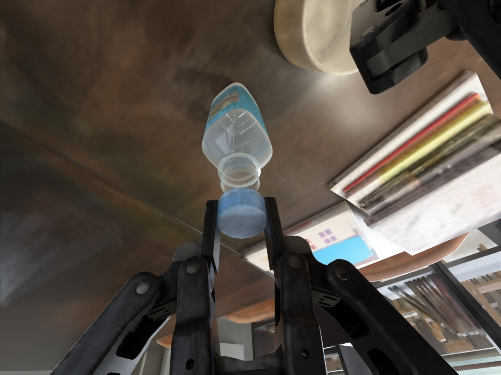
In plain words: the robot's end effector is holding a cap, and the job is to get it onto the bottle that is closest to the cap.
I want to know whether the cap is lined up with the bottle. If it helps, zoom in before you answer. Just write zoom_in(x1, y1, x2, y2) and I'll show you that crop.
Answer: zoom_in(190, 150, 290, 250)
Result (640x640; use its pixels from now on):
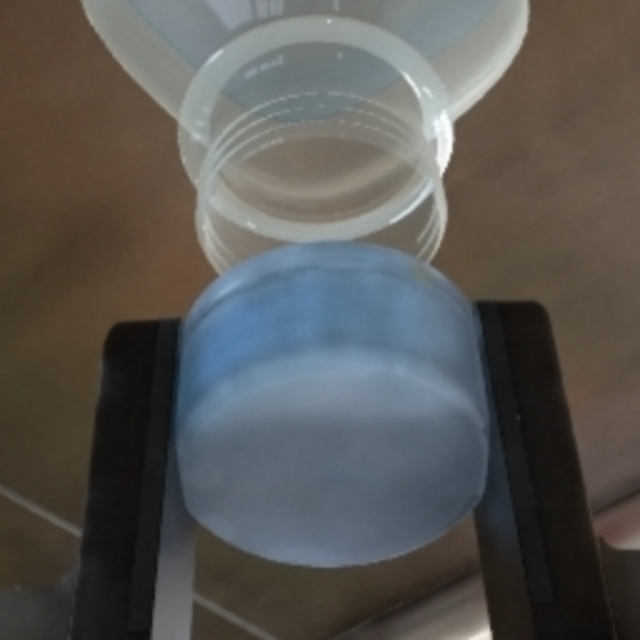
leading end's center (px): (331,354)
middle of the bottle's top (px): (322,229)
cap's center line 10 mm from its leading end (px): (333,428)
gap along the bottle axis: 12.7 mm
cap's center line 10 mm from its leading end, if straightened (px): (336,431)
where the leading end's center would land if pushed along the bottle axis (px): (326,270)
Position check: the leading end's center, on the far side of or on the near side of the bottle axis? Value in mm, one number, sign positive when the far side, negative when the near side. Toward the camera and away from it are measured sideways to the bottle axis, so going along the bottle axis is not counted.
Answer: 6.0
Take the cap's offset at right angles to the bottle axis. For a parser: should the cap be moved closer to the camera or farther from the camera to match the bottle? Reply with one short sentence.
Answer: It should be moved closer to the camera.
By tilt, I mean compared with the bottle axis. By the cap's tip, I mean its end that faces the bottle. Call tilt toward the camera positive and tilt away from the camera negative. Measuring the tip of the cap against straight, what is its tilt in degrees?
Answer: -3°
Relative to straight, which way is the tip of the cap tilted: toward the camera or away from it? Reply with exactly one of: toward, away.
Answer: away
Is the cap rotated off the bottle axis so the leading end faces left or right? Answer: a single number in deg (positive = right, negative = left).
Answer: 1
